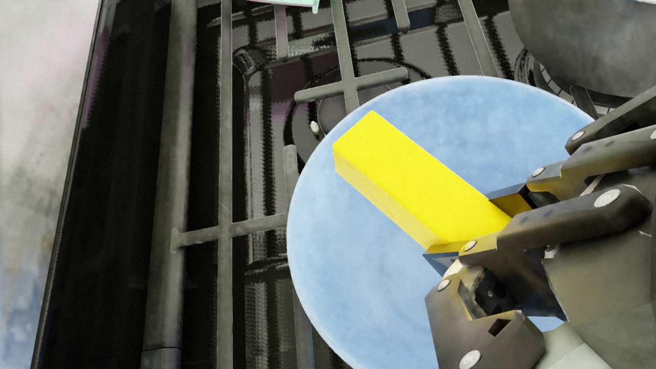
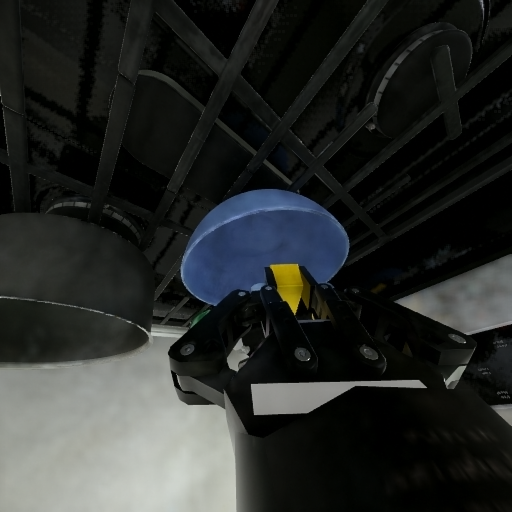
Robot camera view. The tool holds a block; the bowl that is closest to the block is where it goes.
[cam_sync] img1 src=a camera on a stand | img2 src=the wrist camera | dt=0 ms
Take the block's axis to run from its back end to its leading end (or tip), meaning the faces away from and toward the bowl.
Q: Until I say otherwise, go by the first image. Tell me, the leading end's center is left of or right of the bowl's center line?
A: left

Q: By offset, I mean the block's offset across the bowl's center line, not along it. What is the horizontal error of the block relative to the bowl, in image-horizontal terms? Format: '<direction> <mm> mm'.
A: left 18 mm

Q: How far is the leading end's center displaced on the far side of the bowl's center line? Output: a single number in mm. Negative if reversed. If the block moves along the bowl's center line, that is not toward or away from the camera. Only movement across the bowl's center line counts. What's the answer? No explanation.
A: 0

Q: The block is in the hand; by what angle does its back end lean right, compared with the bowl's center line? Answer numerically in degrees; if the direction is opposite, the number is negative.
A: +8

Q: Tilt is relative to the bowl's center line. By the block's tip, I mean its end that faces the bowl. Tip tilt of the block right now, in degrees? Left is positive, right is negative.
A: +8°
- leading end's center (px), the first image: (415, 206)
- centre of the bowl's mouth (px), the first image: (454, 216)
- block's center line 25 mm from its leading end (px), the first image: (420, 182)
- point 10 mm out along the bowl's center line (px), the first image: (454, 207)
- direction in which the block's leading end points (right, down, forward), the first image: [0.08, 0.44, 0.89]
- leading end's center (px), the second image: (279, 289)
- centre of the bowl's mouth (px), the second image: (267, 274)
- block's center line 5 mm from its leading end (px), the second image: (280, 293)
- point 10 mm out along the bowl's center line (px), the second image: (268, 282)
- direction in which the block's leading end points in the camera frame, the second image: [-0.06, -0.69, 0.72]
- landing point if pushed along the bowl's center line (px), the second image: (276, 279)
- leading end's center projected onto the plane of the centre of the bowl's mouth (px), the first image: (417, 217)

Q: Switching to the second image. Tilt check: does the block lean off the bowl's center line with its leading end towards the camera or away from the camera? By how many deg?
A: away, 8°

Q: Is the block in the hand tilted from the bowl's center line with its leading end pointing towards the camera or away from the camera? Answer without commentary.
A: away

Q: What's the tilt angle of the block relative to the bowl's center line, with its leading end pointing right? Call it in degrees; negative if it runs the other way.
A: +3

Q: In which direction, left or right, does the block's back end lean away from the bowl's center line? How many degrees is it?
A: left, 3°
